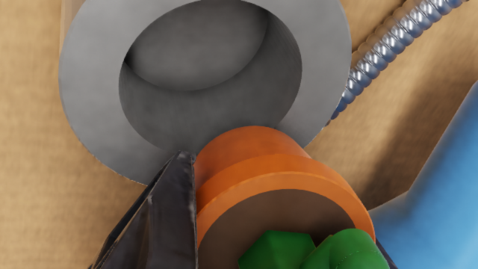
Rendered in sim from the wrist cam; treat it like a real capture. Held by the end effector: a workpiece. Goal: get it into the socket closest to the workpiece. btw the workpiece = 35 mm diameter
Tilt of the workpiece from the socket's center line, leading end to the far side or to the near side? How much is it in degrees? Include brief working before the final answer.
If it were straight, the workpiece would be seen about 46° from end-on
It's seen about 30° from end-on
Its tail end leans 46 - 30 = 16° to the near side, so its leading end points to the far side
Answer: 16° to the far side

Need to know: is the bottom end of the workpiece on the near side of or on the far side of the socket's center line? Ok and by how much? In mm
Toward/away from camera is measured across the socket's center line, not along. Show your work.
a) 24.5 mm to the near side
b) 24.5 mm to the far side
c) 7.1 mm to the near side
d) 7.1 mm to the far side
Leading end at [249, 182], socket at [213, 85]
Gap along the axis ≈ 4.3 mm
Pushed straight in, it lands at [244, 169]
Its miss has a component of 89.0 px to the far side
Scale that way ≈ 3.63 px/mm
Offset = 89.0 / 3.63 = 24.5 mm
Answer: b

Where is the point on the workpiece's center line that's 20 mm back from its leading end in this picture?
[268, 233]

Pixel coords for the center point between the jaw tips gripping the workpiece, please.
[270, 194]

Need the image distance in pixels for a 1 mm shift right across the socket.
5.1

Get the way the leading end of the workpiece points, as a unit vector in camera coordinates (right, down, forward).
[-0.16, -0.40, 0.90]

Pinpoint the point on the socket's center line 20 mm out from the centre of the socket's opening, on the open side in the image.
[235, 149]

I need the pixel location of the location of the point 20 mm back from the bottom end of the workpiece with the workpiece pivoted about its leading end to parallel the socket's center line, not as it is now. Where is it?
[274, 252]
